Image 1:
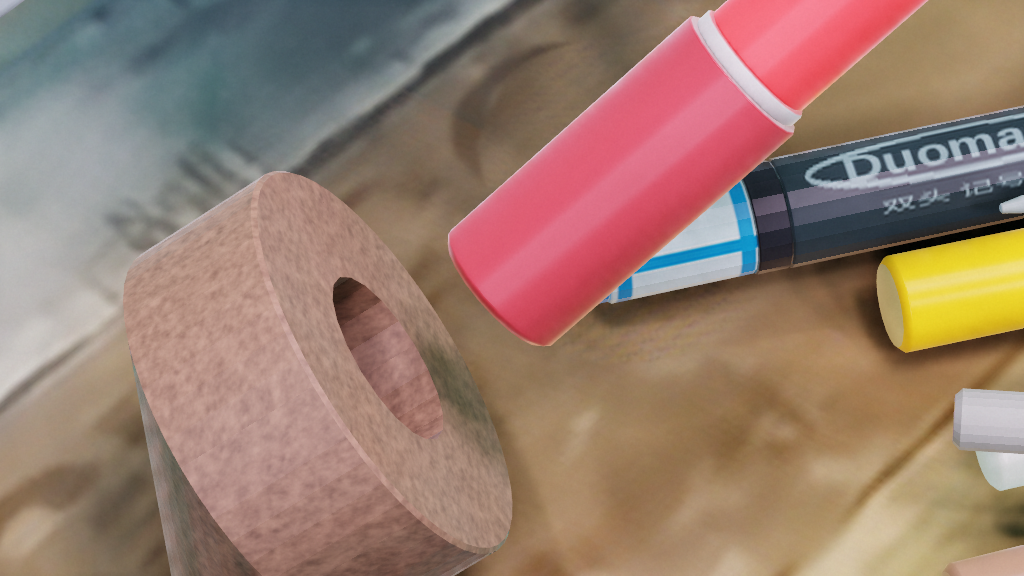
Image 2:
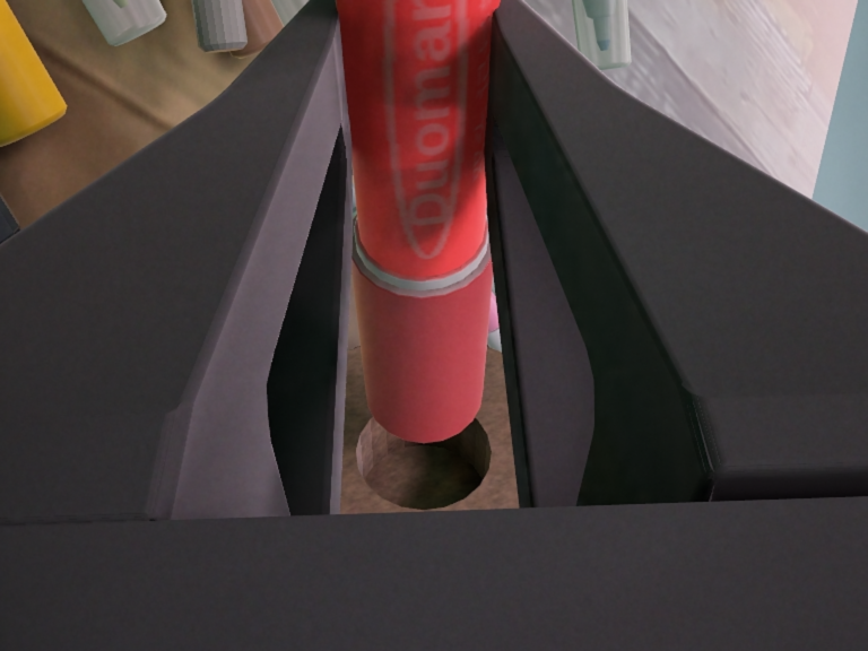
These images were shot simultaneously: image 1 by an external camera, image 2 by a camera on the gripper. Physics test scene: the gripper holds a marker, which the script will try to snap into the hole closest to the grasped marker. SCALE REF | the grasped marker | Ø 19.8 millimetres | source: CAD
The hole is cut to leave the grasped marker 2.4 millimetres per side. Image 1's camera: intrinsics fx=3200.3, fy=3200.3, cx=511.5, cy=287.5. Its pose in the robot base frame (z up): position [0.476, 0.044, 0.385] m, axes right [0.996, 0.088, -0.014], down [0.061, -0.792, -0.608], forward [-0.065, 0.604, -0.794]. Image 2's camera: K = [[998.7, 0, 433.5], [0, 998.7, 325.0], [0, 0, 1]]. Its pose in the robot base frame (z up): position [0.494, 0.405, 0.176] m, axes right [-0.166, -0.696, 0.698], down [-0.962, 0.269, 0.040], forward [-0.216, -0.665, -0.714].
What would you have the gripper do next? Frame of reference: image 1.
Swing the marker's back end 9 deg toward the bottom of the picture, pivoting on its leading end. Then push it straight in.
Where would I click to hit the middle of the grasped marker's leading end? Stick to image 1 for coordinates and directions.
[495, 292]
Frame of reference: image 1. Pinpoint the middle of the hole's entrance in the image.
[388, 357]
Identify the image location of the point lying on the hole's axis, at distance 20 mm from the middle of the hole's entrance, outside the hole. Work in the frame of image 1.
[512, 281]
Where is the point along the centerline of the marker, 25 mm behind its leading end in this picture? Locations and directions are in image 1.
[636, 168]
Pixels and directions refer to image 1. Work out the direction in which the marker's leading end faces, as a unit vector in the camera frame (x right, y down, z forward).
[-0.73, 0.64, 0.26]
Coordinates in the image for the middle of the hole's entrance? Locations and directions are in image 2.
[423, 451]
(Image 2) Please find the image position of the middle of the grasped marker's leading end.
[424, 392]
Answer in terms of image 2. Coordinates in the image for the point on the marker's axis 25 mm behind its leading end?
[423, 312]
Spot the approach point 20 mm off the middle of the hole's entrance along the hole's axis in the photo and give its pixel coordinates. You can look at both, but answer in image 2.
[424, 383]
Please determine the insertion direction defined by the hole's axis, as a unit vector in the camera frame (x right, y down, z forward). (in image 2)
[-0.01, 0.67, 0.74]
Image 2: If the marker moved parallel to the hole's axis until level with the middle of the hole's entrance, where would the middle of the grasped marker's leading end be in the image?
[424, 451]
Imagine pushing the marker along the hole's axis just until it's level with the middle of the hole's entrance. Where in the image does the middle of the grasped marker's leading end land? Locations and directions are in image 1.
[388, 358]
